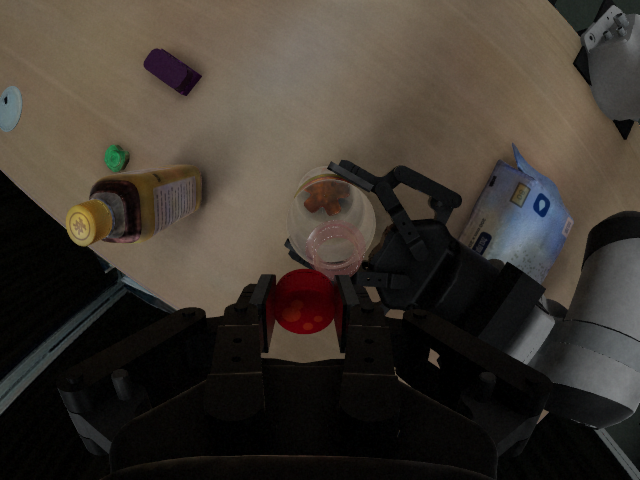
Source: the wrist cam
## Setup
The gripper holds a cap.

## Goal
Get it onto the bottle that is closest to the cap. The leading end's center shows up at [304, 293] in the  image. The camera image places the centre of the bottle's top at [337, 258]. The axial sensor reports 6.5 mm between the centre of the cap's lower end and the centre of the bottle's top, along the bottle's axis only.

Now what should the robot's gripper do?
Tilt the cap's tail end 12 degrees to the near side, pivoting on its leading end. Shift the cap 17.7 mm right and 14.3 mm to the near side. Then slide it straight on.
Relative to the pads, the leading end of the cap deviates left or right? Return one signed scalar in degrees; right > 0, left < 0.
-1
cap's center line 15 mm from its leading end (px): [304, 312]
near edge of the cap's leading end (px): [301, 268]
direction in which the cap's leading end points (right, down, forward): [-0.04, -0.47, 0.88]
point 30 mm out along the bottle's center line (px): [343, 282]
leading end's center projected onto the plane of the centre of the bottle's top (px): [304, 287]
